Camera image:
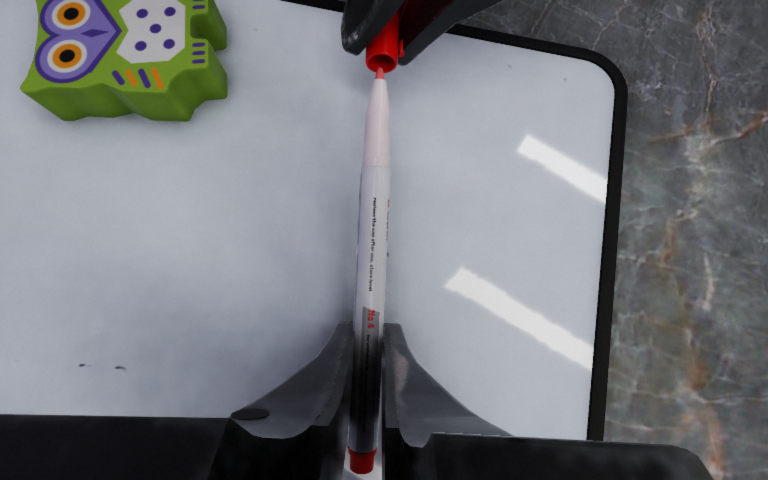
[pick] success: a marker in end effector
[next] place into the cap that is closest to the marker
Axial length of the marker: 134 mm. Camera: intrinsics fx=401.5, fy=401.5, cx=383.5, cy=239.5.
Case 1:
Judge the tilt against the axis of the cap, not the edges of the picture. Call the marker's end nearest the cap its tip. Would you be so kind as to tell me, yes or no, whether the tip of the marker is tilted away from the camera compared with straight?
No
